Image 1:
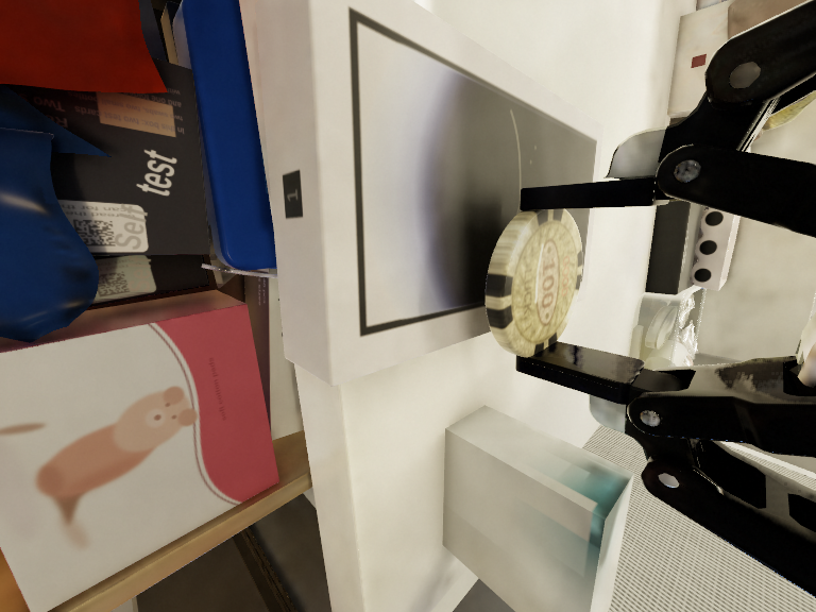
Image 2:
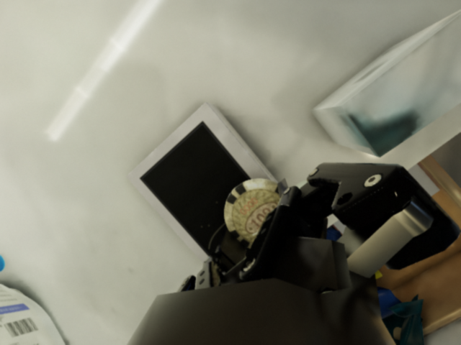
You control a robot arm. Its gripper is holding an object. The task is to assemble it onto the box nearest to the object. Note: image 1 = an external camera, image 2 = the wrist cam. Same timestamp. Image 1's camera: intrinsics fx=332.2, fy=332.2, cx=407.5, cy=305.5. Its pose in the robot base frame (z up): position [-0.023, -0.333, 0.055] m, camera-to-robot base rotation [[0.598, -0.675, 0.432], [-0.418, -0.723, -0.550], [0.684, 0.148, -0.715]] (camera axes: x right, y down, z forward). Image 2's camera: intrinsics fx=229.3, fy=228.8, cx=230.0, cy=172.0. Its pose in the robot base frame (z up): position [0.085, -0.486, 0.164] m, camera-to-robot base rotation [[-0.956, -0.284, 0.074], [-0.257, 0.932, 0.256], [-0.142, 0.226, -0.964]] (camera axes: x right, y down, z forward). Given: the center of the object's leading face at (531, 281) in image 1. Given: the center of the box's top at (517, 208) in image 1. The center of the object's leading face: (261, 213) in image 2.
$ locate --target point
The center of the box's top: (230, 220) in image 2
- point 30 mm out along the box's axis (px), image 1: (599, 203)
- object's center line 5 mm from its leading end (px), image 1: (543, 283)
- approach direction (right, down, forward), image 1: [-0.68, -0.15, 0.71]
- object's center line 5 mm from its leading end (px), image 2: (261, 216)
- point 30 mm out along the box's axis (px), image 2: (225, 238)
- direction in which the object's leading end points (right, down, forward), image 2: [0.10, -0.25, 0.96]
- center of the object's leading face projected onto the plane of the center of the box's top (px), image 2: (261, 208)
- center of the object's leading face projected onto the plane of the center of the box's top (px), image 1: (504, 279)
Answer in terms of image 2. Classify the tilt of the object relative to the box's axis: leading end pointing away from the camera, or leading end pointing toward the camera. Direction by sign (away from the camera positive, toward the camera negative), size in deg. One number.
-1
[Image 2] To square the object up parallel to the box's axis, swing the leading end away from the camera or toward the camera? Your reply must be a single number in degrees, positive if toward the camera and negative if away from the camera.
-1
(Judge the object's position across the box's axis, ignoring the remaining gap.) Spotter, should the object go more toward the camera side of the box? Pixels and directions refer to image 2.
No
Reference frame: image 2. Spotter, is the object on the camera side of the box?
Yes
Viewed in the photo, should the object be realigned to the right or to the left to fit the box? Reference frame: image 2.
Left
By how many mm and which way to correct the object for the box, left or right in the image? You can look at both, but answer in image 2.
23.4 mm left
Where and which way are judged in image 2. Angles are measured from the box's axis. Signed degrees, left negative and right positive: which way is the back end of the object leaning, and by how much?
+2°
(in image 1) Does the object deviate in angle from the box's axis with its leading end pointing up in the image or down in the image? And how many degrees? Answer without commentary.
up, 1 deg
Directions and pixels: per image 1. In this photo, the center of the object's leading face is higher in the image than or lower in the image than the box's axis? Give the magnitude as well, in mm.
lower, 28.0 mm
